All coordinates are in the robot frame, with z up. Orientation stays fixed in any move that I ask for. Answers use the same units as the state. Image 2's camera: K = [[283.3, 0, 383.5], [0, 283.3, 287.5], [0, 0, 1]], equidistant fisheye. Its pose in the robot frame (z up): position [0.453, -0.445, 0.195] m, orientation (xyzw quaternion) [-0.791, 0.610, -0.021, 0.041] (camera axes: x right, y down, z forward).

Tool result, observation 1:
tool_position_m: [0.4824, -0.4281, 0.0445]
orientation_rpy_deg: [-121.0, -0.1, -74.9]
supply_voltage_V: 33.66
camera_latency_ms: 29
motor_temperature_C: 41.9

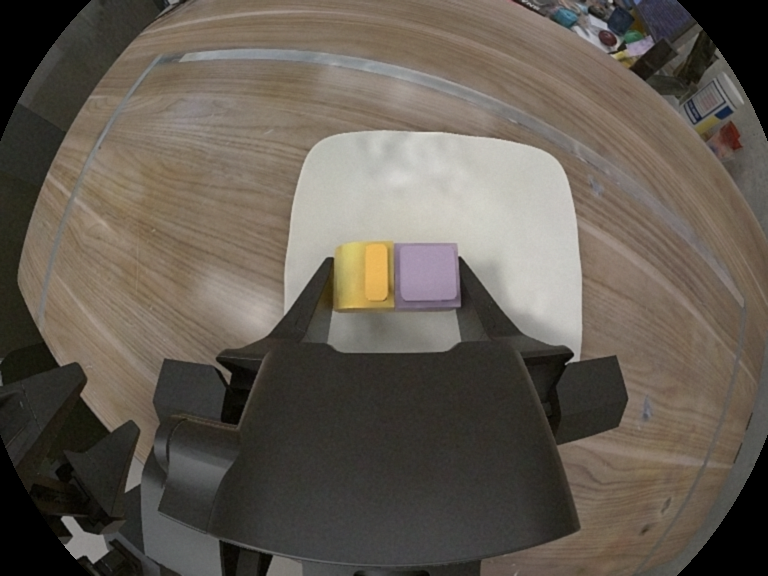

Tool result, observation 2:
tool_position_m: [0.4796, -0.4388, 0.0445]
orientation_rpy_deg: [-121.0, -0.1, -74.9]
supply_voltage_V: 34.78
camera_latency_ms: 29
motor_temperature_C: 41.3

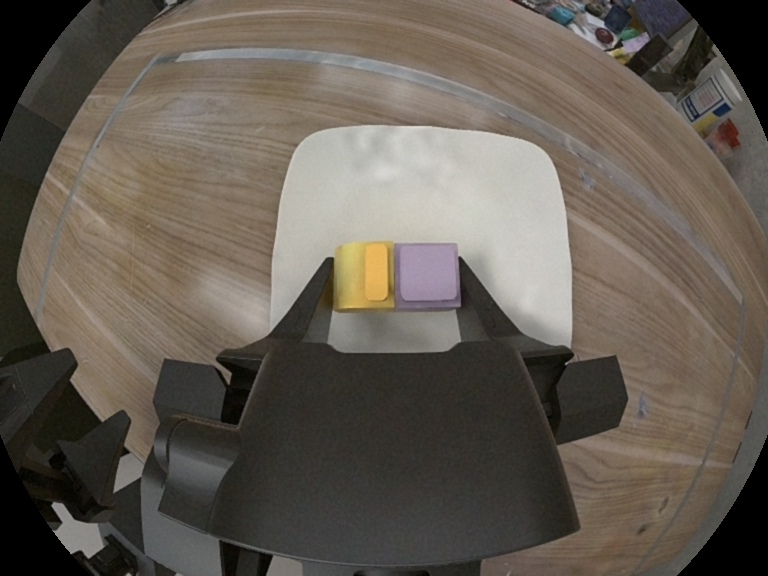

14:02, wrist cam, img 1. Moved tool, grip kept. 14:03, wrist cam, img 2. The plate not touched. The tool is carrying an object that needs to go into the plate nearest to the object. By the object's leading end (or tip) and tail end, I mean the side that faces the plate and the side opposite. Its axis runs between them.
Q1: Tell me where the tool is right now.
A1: [0.4796, -0.4388, 0.0445]
